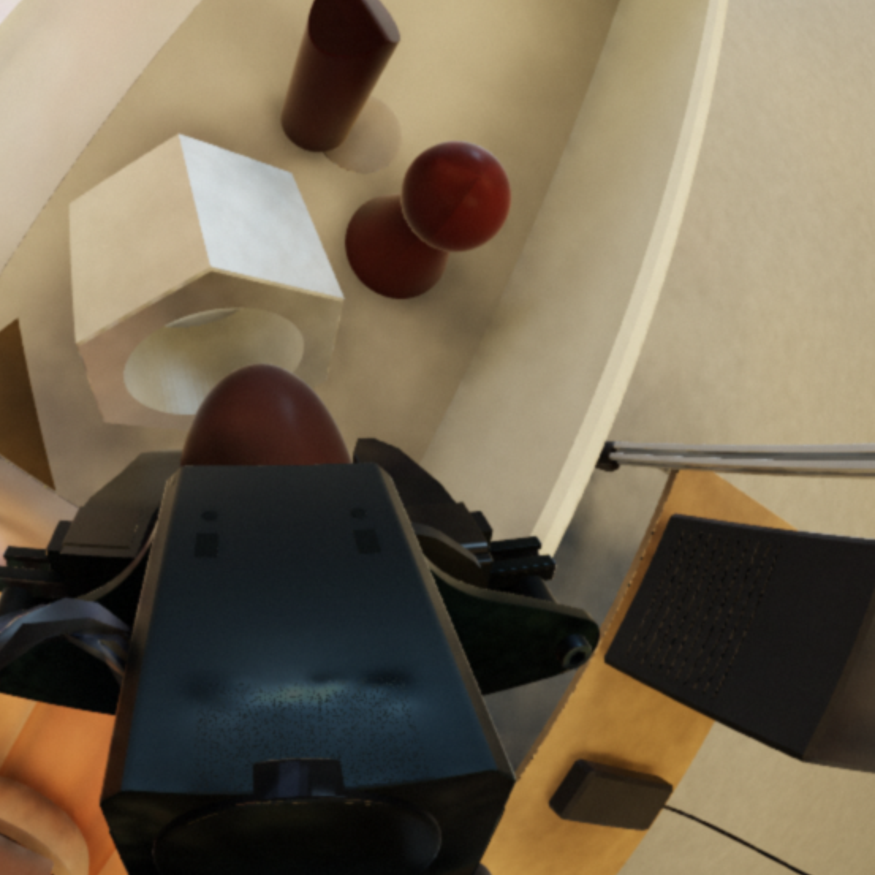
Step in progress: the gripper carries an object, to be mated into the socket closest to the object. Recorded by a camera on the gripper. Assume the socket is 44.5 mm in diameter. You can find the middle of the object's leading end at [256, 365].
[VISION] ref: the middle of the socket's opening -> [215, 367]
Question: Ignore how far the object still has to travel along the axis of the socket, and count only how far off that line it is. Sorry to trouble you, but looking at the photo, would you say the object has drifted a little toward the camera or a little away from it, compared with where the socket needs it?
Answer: toward

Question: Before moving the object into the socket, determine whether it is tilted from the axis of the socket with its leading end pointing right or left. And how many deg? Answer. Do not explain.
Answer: 11° right

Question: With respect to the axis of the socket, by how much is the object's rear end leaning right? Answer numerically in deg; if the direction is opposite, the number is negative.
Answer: -11

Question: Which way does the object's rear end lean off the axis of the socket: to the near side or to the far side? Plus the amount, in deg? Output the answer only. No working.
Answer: 16° to the far side
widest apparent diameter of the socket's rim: 184 px
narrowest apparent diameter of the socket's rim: 100 px
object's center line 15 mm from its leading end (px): [261, 430]
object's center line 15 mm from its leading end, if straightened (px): [272, 422]
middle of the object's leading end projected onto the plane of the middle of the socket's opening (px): [249, 341]
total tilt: 19°
